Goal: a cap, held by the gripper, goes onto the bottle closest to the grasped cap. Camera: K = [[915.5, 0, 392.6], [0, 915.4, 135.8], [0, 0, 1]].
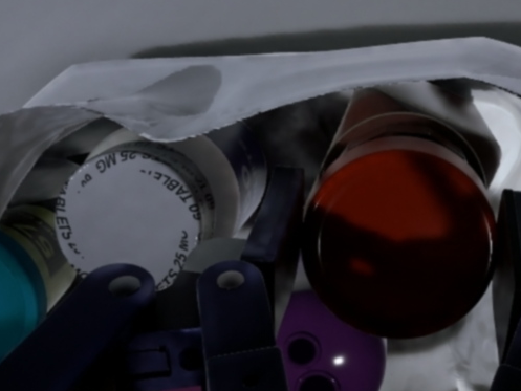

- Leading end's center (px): [399, 228]
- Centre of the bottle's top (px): [401, 209]
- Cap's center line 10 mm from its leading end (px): [399, 242]
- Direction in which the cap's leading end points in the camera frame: [0.01, -0.21, 0.98]

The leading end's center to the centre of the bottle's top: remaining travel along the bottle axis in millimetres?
Can't tell exactly from nearly end-on: probably 0 to 17 mm. A look from the side would settle it.
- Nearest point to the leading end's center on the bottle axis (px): [401, 212]
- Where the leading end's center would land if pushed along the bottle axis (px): [399, 225]
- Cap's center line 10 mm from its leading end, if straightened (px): [399, 240]

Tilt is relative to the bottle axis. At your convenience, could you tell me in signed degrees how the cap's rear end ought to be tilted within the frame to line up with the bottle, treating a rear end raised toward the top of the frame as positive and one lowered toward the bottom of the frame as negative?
+2°

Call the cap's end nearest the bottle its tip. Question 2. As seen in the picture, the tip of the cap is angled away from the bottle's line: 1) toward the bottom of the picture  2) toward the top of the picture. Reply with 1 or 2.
2

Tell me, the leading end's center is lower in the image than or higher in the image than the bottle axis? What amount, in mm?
Lower, 4 mm

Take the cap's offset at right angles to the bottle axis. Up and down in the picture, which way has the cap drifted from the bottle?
Down
